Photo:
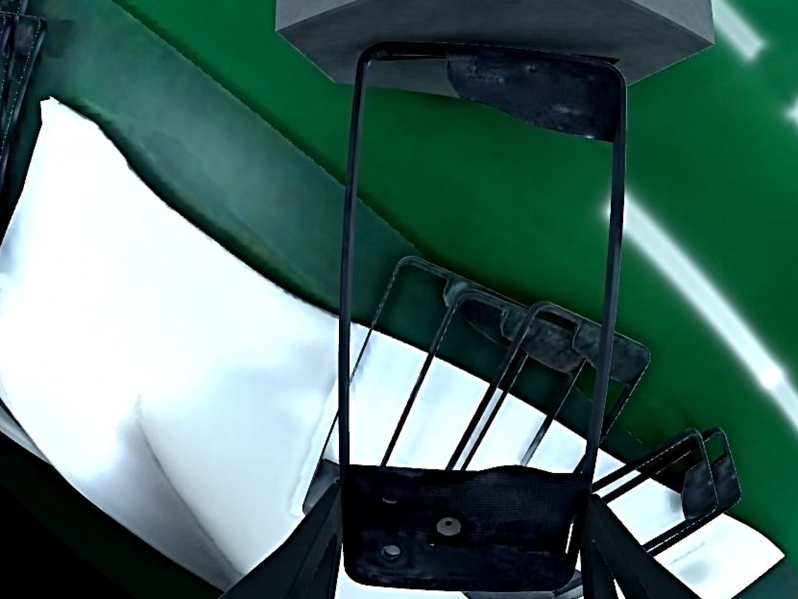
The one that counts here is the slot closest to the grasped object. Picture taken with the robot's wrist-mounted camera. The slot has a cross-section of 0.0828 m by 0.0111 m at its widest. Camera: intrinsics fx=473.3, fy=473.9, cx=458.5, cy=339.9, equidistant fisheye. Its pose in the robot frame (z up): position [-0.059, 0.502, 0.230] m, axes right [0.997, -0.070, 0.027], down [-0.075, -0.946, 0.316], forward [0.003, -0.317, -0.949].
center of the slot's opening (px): (493, 54)
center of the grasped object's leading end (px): (495, 49)
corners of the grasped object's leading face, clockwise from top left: (370, 39), (617, 61), (610, 69), (373, 48)
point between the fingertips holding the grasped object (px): (465, 503)
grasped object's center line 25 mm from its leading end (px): (491, 127)
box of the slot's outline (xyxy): [361, 53, 621, 66]
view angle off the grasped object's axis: 64°
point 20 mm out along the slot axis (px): (494, 112)
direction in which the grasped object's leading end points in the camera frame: [0.06, -0.98, -0.17]
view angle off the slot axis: 74°
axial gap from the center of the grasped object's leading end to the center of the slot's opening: 3.1 mm
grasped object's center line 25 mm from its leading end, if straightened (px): (496, 130)
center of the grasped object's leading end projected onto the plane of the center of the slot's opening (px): (495, 39)

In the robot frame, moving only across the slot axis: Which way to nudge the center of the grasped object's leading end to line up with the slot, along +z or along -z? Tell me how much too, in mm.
16.0 mm -z

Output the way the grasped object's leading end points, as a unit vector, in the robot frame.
[0.13, 0.98, -0.15]

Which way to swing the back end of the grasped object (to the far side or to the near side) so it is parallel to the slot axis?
far side

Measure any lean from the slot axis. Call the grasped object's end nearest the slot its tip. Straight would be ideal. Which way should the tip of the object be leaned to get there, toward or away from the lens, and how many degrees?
Toward the lens, 9°

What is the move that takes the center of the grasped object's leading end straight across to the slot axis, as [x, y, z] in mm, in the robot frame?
[1.1, -0.1, -16.0]

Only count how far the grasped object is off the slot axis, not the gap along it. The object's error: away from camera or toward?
Toward the camera.

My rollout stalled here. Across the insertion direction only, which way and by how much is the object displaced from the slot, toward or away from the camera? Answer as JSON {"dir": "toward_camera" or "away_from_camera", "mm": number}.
{"dir": "toward_camera", "mm": 16.1}

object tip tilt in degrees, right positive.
4
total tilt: 10°
